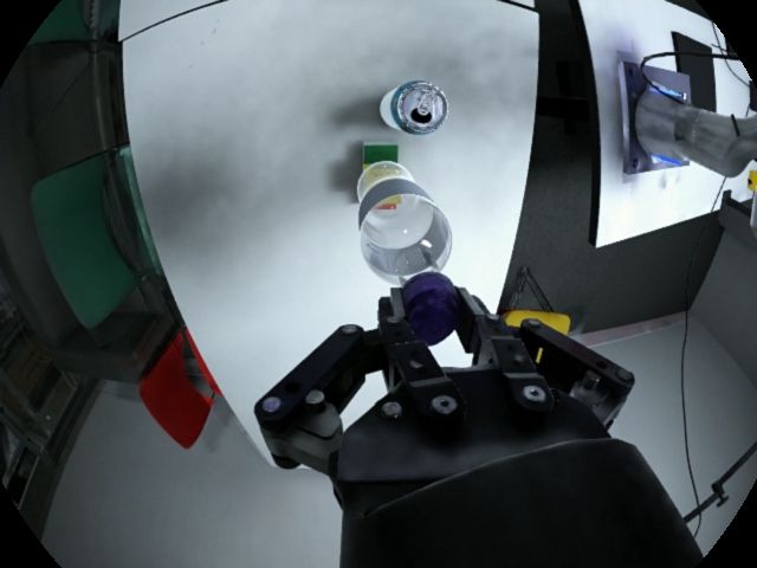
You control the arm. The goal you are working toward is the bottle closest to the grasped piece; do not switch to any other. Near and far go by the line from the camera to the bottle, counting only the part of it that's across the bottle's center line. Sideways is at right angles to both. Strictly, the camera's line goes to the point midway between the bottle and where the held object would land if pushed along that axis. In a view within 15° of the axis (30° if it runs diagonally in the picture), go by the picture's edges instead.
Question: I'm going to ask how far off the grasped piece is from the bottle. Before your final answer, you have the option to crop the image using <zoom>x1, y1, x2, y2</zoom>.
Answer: <zoom>360, 240, 480, 360</zoom>
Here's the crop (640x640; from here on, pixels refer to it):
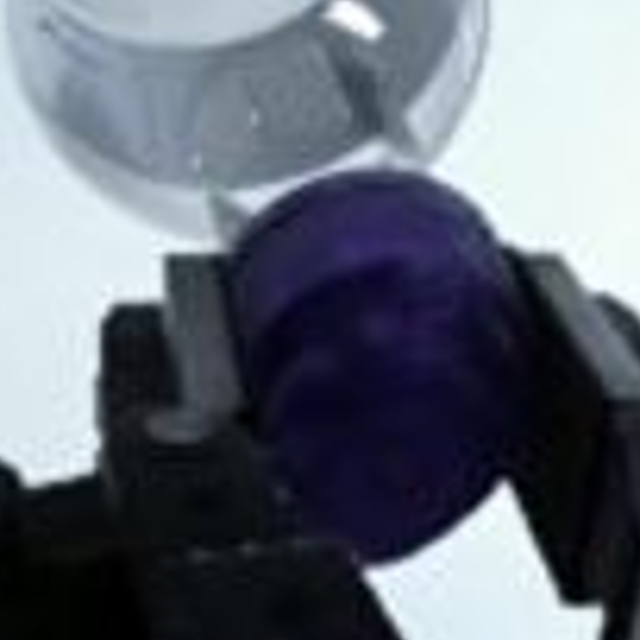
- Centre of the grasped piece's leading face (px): [361, 296]
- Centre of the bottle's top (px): [325, 220]
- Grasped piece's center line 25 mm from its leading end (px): [399, 451]
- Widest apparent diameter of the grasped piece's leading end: 295 px
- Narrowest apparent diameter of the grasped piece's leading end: 244 px
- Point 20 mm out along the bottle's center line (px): [362, 324]
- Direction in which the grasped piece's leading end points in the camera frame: [-0.01, -0.55, 0.84]
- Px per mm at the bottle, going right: 8.7
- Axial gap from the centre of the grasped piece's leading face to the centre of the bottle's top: 15 mm
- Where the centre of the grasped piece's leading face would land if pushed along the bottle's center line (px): [333, 219]

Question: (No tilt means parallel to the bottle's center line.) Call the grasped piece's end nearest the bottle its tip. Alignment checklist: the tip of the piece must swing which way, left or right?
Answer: left

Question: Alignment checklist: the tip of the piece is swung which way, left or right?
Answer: right

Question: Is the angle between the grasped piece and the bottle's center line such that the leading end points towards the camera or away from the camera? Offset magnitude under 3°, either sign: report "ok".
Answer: ok
